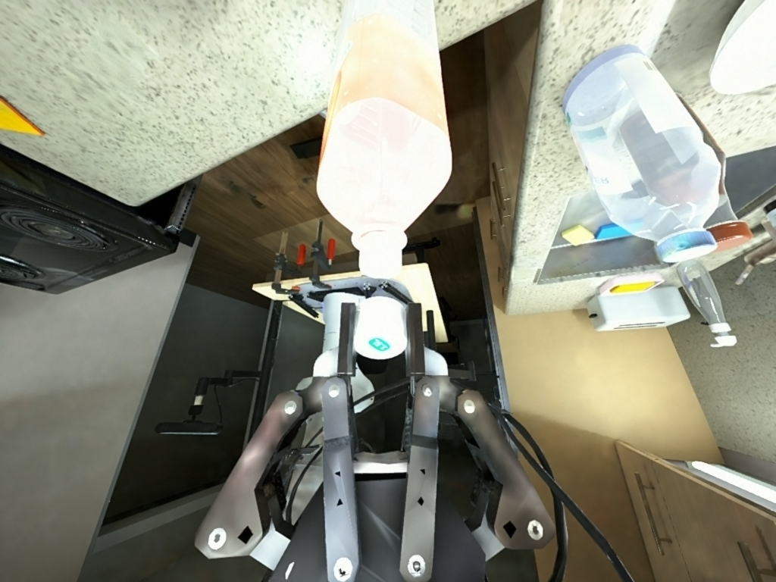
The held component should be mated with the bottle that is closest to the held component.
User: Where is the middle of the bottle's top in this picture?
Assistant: x=380, y=269

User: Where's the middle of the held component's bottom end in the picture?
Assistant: x=380, y=314

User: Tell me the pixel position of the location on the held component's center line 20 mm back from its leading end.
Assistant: x=379, y=342

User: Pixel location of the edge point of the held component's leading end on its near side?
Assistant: x=380, y=295

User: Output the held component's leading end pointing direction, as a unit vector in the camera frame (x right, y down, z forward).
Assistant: [-0.02, -0.66, 0.75]

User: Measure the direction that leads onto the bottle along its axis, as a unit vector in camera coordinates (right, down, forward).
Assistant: [0.00, -0.93, 0.37]

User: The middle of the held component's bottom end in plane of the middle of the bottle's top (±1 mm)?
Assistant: No

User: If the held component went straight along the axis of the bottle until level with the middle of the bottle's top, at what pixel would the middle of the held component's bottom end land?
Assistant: x=380, y=279

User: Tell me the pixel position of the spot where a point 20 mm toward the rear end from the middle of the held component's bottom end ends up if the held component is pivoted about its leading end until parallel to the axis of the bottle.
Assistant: x=379, y=348

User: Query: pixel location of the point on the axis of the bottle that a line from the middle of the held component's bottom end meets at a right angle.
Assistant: x=380, y=307

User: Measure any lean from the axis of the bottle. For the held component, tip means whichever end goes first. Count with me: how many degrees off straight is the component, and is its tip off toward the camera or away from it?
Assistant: 27 degrees, away from the camera.

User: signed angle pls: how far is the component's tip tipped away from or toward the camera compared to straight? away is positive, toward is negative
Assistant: +27°

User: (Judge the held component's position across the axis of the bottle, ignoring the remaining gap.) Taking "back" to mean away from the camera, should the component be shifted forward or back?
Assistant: forward

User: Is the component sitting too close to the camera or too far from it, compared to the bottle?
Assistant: Too far
